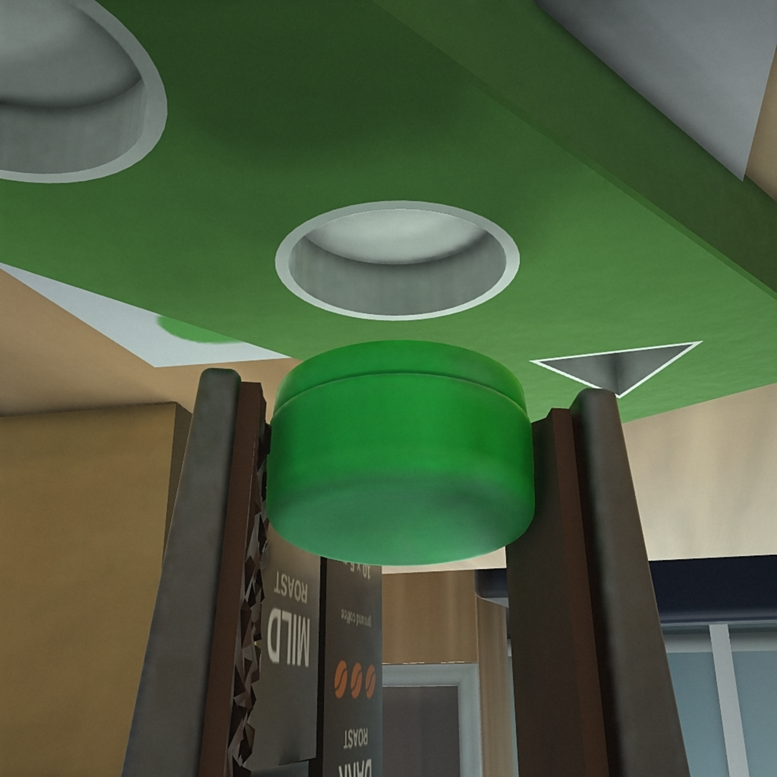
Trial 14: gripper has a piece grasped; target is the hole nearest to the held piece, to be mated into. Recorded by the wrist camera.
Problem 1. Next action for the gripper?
Swing the piece's rear end 8° away from the camera, pivoting on its leading end. Move the piece 13 mm away from the camera. Then guide it straight in.
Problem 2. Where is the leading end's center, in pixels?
[399, 405]
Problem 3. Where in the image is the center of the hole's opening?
[397, 268]
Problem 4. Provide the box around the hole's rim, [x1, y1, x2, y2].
[288, 208, 506, 315]
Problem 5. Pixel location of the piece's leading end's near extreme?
[399, 339]
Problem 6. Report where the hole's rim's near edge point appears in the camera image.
[396, 208]
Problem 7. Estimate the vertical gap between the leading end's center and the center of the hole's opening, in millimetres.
25
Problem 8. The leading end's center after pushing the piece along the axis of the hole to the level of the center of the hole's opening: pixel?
[397, 219]
